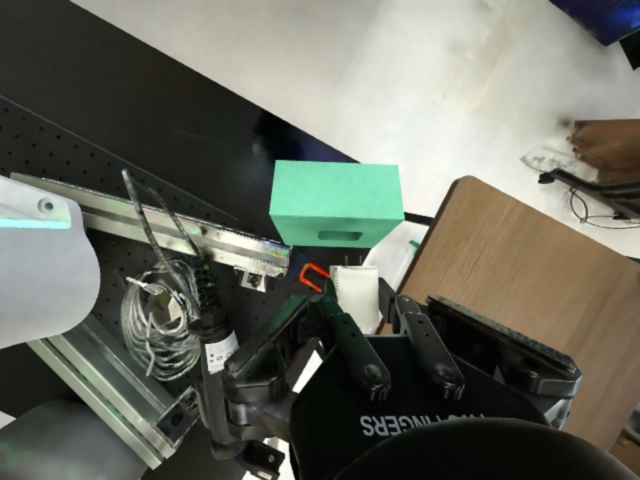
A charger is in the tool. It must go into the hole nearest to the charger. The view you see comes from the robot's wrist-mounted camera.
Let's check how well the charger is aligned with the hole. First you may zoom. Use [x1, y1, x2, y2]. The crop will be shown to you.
[270, 200, 430, 360]
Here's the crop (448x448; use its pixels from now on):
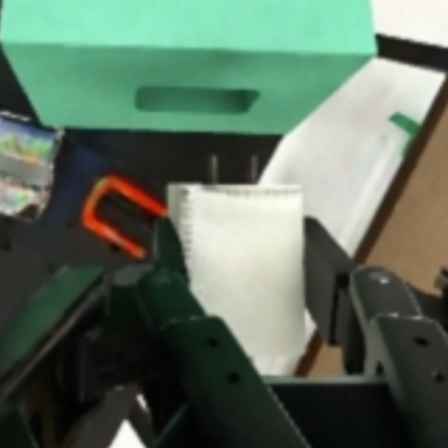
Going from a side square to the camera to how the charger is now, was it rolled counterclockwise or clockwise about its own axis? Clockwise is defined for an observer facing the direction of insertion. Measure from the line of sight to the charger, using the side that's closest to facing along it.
clockwise
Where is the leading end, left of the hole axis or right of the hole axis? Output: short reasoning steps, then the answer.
Leading end at (231, 155), hole at (194, 101)
Gap along the axis ≈ 23.1 mm
Pushed straight in, it lands at (229, 86)
Its miss has a component of 35.4 px right
Scale that way ≈ 2.97 px/mm
Offset = 35.4 / 2.97 = 11.9 mm
So: right
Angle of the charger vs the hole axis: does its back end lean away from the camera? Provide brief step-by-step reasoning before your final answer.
If it were straight, the charger would be seen about 77° from end-on
It's seen about 87° from end-on
Its back end leans 87 - 77 = 10° away from the camera, so its leading end points towards the camera
So: yes
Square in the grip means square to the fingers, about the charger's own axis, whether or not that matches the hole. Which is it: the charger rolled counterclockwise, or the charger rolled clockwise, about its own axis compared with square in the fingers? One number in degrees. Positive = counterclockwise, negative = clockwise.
-6
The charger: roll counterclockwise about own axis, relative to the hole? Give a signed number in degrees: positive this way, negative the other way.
-7
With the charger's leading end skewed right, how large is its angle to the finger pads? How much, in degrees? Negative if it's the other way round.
0
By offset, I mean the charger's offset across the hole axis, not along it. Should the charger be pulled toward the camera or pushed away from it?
pushed
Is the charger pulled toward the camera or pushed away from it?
pulled
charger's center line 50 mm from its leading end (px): (234, 323)
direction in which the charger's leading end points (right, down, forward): [0.01, -0.99, 0.13]
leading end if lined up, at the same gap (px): (195, 165)
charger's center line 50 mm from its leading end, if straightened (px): (236, 328)
